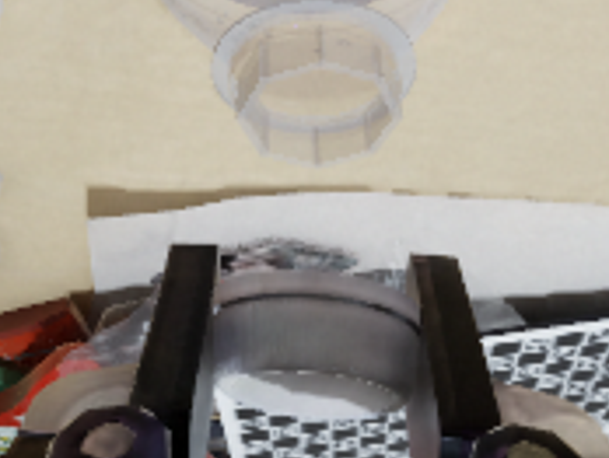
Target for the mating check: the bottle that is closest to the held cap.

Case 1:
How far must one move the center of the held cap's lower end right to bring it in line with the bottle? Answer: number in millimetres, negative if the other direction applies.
2.5

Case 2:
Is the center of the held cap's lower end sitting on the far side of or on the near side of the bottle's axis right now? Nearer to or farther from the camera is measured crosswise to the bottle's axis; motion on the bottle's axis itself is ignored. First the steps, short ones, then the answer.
Leading end at [313, 304], bottle at [319, 119]
Gap along the axis ≈ 20.2 mm
Pushed straight on, it lands at [306, 180]
Its miss has a component of 60.3 px to the far side
Scale that way ≈ 4.11 px/mm
Offset = 60.3 / 4.11 = 14.7 mm
Answer: far side

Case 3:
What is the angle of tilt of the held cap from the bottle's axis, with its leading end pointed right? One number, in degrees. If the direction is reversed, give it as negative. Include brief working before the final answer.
Leading end at [313, 304]
10 mm back along its center line: [311, 382]
If it were straight, that would be at [317, 378]
The difference has a component of 6.3 px left
At about 7.73 px/mm, that's 6.3 / 7.73 = 0.8 mm
Its tail end leans asin(0.8 / 10) = 5° that way, so its leading end points right
Answer: 5

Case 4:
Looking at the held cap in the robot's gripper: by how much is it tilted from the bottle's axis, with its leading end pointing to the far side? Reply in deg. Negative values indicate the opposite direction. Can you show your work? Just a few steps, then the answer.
Leading end at [313, 304]
10 mm back along its center line: [311, 382]
If it were straight, that would be at [317, 378]
The difference has a component of 4.5 px to the far side
At about 3.46 px/mm, that's 4.5 / 3.46 = 1.3 mm
Its tail end leans asin(1.3 / 10) = 7° that way, so its leading end points to the near side
Answer: -7
